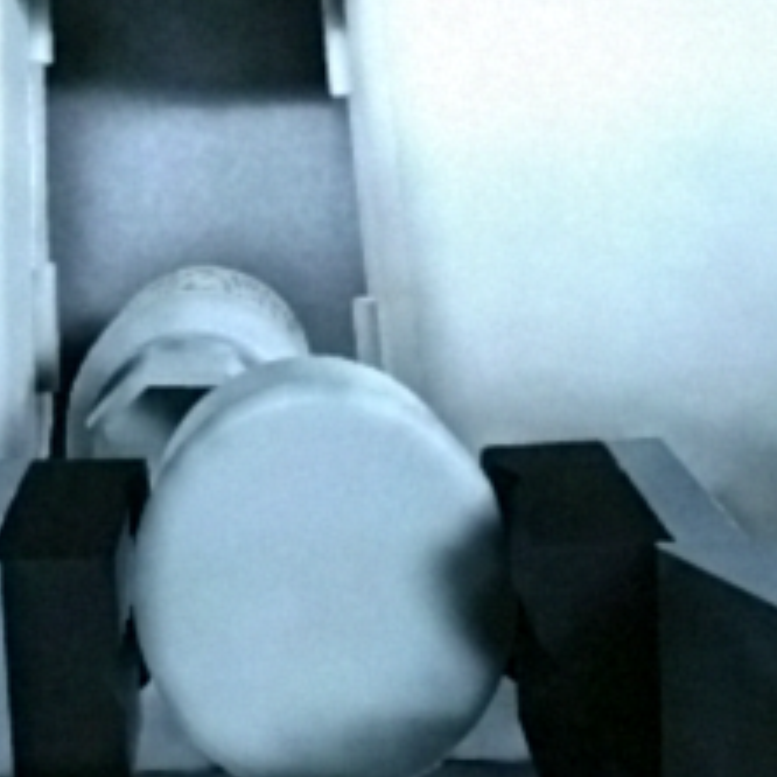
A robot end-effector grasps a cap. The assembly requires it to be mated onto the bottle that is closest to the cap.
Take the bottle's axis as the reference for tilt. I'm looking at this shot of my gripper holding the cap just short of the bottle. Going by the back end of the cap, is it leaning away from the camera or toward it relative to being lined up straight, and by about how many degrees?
Toward the camera, 4°
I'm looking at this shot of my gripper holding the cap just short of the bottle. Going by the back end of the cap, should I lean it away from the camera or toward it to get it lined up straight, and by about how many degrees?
Away from the camera, 4°
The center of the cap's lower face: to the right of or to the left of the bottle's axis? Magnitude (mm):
12.9 mm right
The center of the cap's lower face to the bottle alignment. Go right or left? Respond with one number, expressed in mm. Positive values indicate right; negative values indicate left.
-12.9
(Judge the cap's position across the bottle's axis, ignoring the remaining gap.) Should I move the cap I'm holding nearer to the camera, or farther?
I should move it farther.
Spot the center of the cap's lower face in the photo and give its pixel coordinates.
(312, 526)
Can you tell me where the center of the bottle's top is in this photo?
(183, 479)
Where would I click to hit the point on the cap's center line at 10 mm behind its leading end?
(320, 567)
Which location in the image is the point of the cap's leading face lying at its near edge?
(317, 354)
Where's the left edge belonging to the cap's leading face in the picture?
(148, 517)
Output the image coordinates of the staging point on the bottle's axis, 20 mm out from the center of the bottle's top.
(165, 558)
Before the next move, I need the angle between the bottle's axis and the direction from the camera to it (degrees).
19
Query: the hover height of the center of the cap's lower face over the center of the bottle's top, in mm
17.6
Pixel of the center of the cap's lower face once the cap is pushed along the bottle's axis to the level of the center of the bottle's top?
(303, 462)
